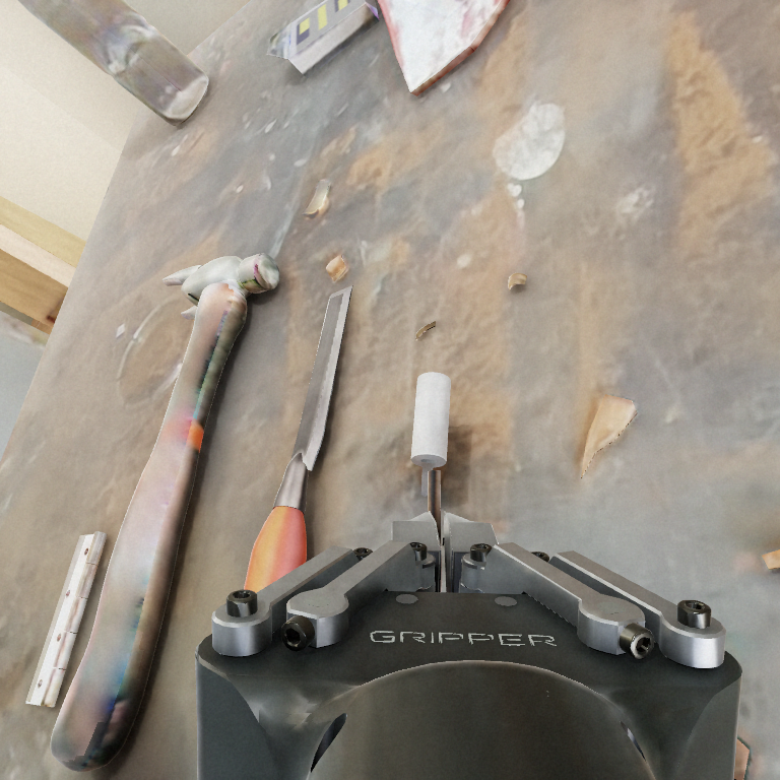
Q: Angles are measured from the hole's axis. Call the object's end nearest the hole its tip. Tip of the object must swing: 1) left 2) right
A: 2

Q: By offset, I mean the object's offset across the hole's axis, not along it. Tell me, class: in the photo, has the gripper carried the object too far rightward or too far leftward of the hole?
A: It has carried it too far rightward.
